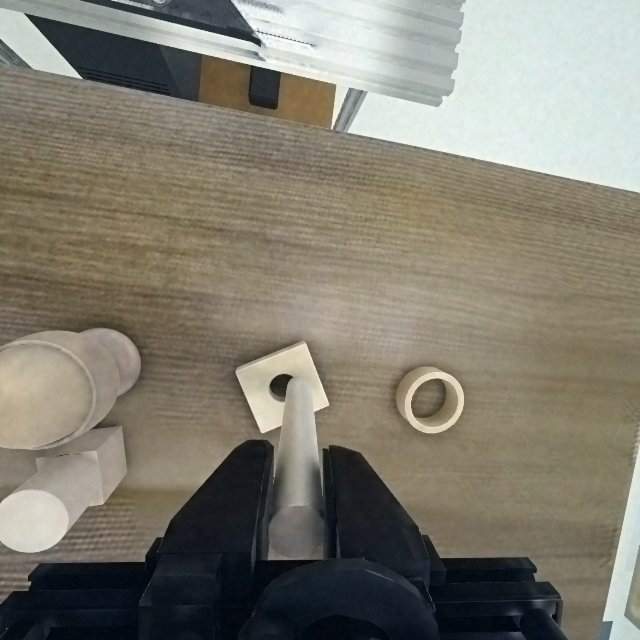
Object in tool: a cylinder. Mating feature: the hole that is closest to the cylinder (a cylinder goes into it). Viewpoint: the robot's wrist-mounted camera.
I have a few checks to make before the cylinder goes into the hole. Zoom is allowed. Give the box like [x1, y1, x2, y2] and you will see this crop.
[240, 340, 340, 440]
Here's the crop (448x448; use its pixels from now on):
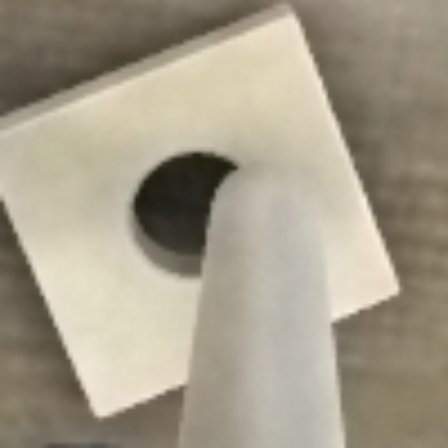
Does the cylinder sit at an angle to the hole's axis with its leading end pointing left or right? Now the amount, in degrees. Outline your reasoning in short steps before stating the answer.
Leading end at [265, 213]
50 mm back along its center line: [269, 360]
If it were straight, that would be at [309, 364]
The difference has a component of 38.6 px left
At about 9.88 px/mm, that's 38.6 / 9.88 = 3.9 mm
Its back end leans asin(3.9 / 50) = 4° that way, so its leading end points right
Final answer: 4° right
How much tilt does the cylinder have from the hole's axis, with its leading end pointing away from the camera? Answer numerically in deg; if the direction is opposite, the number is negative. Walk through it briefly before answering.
If it were straight, the cylinder would be seen about 18° from end-on
It's seen about 17° from end-on
Its back end leans 18 - 17 = 1° closer to the camera, so its leading end points farther from the camera
Final answer: 1
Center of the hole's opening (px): [195, 215]
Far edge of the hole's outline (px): [208, 275]
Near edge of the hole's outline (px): [182, 154]
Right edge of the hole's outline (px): [258, 200]
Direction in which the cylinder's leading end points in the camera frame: [-0.07, -0.09, 0.99]
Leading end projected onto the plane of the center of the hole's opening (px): [264, 208]
